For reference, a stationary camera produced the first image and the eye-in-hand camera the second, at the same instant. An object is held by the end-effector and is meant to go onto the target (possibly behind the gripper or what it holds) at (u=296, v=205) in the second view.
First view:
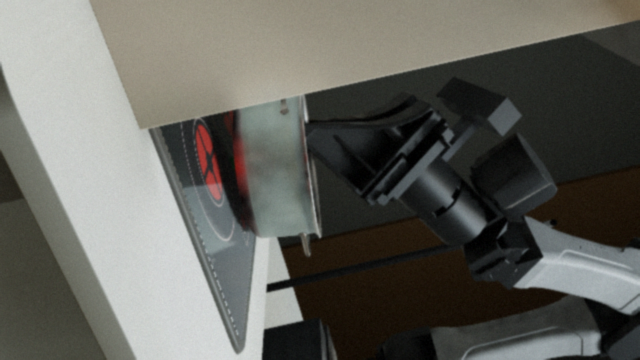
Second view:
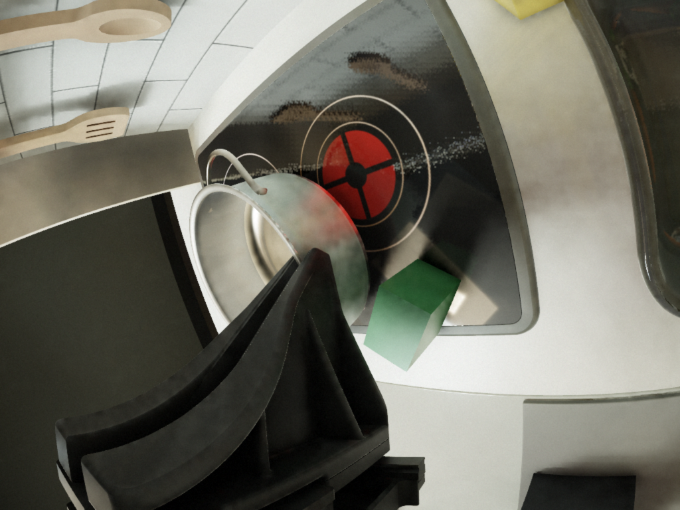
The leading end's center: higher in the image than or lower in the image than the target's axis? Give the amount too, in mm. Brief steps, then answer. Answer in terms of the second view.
Leading end at (305, 251), target at (296, 205)
Gap along the axis ≈ 9.0 mm
Pushed straight on, it lands at (314, 248)
Its miss has a component of 45.8 px toward the bottom of the picture
Scale that way ≈ 1.45 px/mm
Offset = 45.8 / 1.45 = 31.6 mm
=> lower, 31.6 mm
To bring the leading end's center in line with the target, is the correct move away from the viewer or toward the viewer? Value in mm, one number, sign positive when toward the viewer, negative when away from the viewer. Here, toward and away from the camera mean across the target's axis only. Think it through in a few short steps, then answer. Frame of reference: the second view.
The second view: leading end at (305, 251), target at (296, 205)
The first view: leading end at (244, 168), target at (220, 137)
Let g be the gap along the axis, d the offset away from the second view's camera, and s the offset downward in the second view
s ≈ 31.6 mm
In the second view it looks 1.7 mm out along the axis: 0.76 g + 0.65 d - 0.06 s = 1.7
In the first view it looks 11.9 mm out along the axis: 0.98 g - 0.19 d + 0.07 s = 11.9
Solving: g = 8.9 mm, d = -4.9 mm
=> -4.9
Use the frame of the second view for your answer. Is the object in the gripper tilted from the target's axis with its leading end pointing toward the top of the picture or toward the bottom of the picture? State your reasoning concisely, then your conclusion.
Leading end at (305, 251)
50 mm back along its center line: (246, 286)
If it were straight, that would be at (243, 277)
The difference has a component of 10.0 px toward the bottom of the picture
At about 1.75 px/mm, that's 10.0 / 1.75 = 5.7 mm
Its rear end leans asin(5.7 / 50) = 7° that way, so its leading end points toward the top of the picture
=> up
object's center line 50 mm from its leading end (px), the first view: (308, 160)
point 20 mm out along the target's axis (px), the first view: (245, 130)
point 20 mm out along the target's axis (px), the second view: (273, 211)
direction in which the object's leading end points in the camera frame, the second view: [0.60, -0.40, 0.69]
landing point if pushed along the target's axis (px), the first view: (233, 171)
